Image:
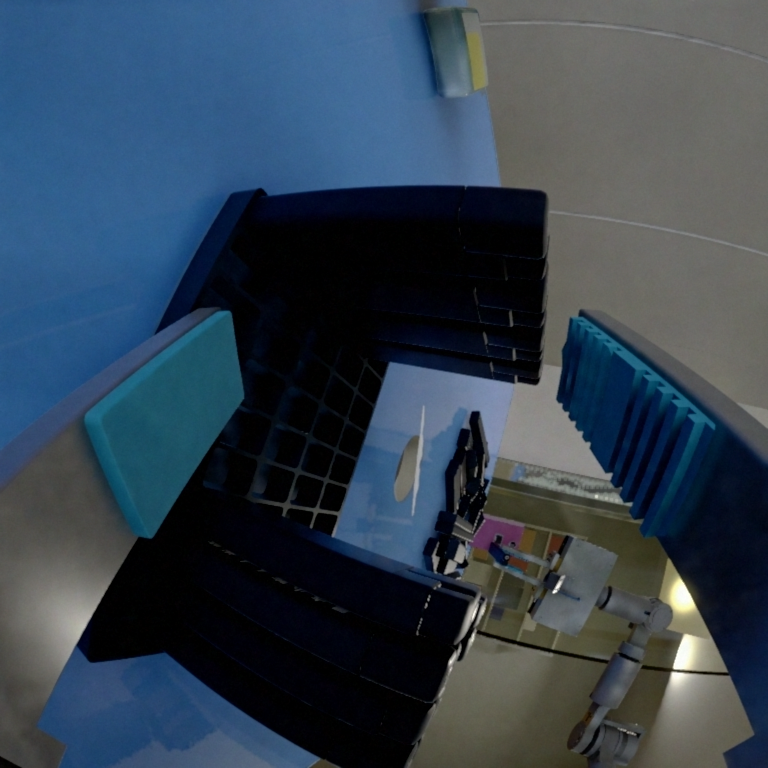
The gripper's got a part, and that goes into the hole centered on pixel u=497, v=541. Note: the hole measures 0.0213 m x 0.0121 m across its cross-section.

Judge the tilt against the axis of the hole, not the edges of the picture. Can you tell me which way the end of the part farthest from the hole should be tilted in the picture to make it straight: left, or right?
Left
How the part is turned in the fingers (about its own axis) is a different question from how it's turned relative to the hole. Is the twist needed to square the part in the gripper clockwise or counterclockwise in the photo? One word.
clockwise
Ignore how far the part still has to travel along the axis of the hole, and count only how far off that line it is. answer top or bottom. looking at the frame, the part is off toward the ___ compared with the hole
bottom
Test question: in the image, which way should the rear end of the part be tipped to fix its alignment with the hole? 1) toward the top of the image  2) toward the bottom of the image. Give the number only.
1
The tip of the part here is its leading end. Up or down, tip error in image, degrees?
Up 3°
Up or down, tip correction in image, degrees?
Down 3°
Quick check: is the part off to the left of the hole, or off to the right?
It's off to the left.
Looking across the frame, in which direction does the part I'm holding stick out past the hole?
To the left.
